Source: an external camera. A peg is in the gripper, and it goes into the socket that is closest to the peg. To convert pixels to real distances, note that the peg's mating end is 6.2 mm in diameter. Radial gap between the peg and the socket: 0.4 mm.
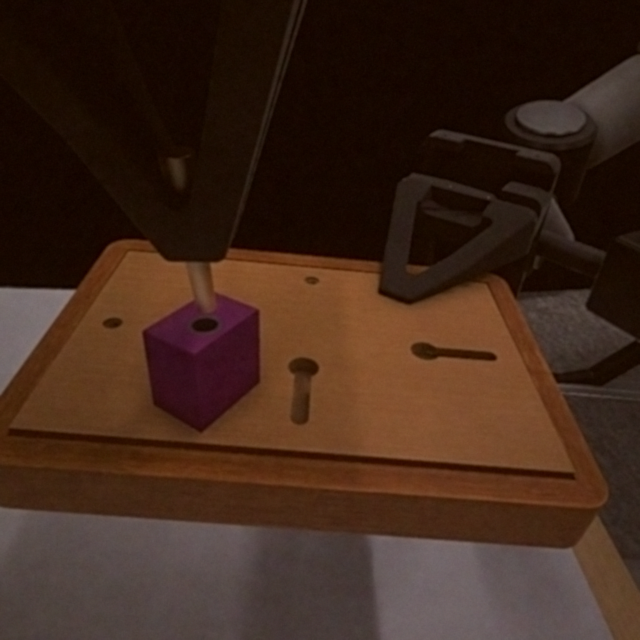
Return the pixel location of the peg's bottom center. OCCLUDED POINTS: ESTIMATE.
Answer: (206, 307)
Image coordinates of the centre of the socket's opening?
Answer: (204, 325)
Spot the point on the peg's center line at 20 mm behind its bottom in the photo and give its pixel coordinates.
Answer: (193, 238)
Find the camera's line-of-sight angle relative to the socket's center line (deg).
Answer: 56.6
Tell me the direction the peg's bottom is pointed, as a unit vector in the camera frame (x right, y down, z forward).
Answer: [0.03, 0.80, 0.60]
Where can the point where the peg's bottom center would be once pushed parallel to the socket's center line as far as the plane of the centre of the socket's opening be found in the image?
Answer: (207, 324)
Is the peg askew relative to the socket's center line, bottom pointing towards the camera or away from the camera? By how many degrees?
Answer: 2.9° away
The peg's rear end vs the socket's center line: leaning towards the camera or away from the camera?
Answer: Towards
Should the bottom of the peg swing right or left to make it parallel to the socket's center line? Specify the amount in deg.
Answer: 5.5° left
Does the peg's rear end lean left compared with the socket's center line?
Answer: Yes
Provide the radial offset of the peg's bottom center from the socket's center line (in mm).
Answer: 1
